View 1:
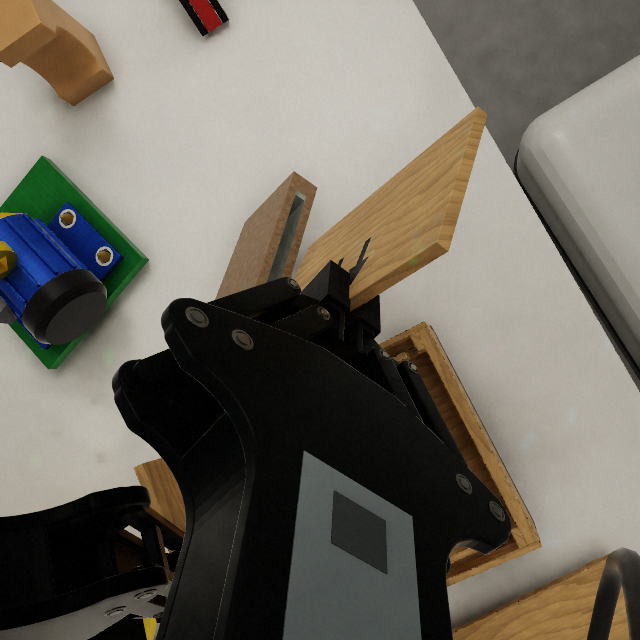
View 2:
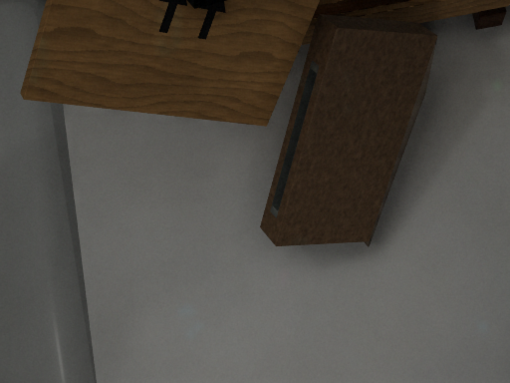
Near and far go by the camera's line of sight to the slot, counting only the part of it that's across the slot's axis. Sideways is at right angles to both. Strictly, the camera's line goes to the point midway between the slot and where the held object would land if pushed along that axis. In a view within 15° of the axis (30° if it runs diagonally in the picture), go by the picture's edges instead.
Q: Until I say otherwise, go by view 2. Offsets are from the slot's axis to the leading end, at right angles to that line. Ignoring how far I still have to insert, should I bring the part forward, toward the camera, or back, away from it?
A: I should bring it back.
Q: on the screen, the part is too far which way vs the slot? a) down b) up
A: b
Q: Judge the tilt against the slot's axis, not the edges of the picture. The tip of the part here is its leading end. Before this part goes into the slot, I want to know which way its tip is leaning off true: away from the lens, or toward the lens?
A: Away from the lens
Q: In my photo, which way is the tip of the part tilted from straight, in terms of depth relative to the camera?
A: Away from the camera
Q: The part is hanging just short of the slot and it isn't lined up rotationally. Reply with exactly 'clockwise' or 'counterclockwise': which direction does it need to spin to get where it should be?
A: counterclockwise
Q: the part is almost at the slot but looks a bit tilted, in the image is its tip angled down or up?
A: its tip is angled down.
